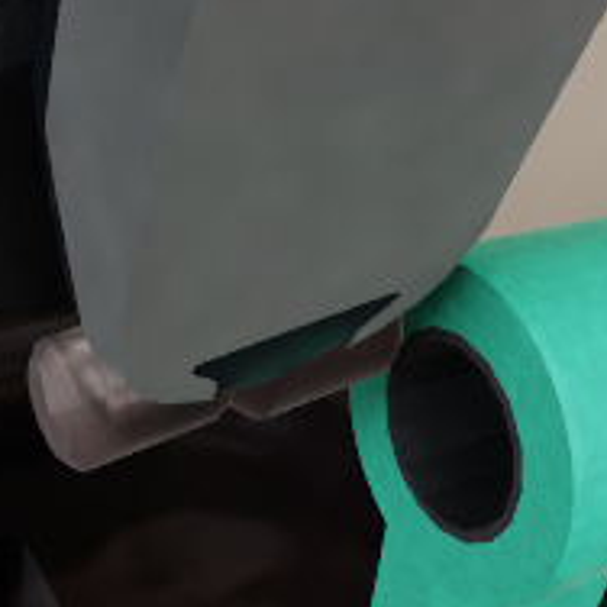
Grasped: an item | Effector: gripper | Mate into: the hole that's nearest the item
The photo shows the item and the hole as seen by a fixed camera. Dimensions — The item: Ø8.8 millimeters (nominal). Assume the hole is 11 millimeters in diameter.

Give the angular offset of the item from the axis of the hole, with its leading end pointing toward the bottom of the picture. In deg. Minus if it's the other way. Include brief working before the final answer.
Leading end at (368, 296)
20 mm back along its center line: (52, 409)
If it were straight, that would be at (48, 374)
The difference has a component of 33.7 px toward the bottom of the picture
At about 19.86 px/mm, that's 33.7 / 19.86 = 1.7 mm
Its back end leans asin(1.7 / 20) = 5° that way, so its leading end points toward the top of the picture
So: -5
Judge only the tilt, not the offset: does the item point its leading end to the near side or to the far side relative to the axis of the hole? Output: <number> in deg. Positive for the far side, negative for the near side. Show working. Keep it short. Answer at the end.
Leading end at (368, 296)
20 mm back along its center line: (52, 409)
If it were straight, that would be at (48, 374)
The difference has a component of 6.0 px to the far side
At about 6.23 px/mm, that's 6.0 / 6.23 = 1.0 mm
Its back end leans asin(1.0 / 20) = 3° that way, so its leading end points to the near side
So: -3
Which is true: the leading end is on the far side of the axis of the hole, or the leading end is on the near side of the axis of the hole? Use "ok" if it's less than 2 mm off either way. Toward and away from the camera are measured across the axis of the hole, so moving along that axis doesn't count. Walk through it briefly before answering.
Leading end at (368, 296), hole at (450, 437)
Gap along the axis ≈ 0.8 mm
Pushed straight in, it lands at (380, 294)
Its miss has a component of 31.8 px to the far side
Scale that way ≈ 9.66 px/mm
Offset = 31.8 / 9.66 = 3.3 mm
So: far side
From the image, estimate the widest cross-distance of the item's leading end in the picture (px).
153
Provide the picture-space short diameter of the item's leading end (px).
76
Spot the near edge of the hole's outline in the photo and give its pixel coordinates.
(509, 426)
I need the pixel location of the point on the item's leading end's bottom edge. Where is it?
(393, 370)
